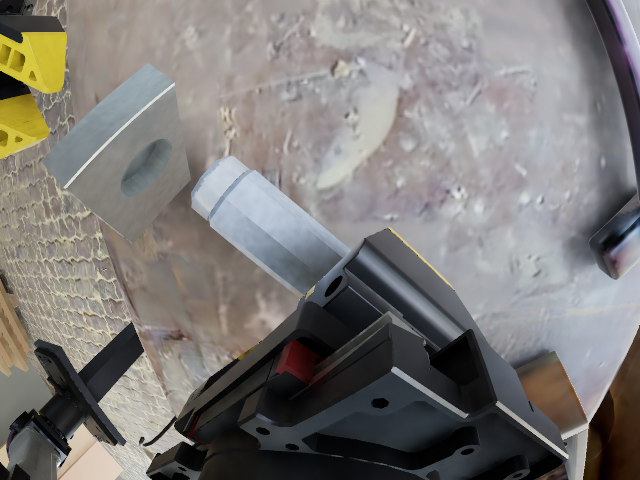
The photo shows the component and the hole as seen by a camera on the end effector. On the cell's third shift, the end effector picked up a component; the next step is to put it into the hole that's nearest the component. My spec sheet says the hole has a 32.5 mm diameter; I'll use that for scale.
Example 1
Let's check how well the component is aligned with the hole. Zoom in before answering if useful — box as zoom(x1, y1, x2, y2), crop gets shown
zoom(40, 20, 380, 360)
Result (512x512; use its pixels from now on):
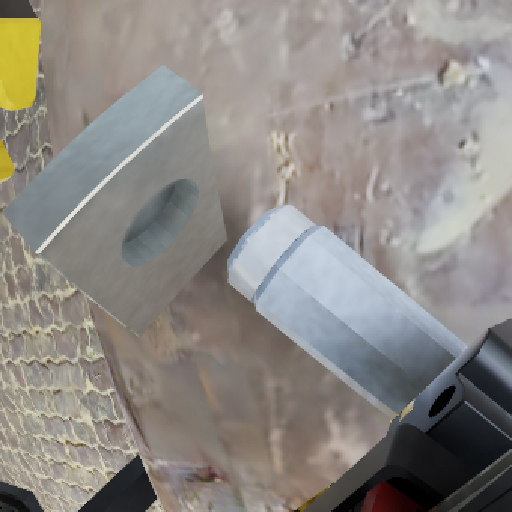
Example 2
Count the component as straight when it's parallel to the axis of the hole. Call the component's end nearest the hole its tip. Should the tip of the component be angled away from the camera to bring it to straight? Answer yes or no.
yes
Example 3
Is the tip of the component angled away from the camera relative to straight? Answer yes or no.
no
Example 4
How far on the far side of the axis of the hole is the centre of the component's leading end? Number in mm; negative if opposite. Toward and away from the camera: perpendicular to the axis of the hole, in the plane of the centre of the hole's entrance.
-1
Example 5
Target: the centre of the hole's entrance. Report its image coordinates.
(161, 223)
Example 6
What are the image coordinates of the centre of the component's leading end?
(253, 238)
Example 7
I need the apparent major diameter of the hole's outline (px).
108 px
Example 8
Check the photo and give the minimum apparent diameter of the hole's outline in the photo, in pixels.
46 px
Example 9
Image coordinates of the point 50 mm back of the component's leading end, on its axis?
(385, 347)
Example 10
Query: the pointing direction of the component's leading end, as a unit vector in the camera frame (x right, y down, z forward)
[-0.76, -0.63, -0.17]
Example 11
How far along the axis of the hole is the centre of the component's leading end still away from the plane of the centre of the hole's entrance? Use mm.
27 mm
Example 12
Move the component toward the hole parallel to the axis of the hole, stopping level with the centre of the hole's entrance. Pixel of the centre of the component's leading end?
(190, 185)
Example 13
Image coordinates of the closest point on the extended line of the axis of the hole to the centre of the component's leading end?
(222, 277)
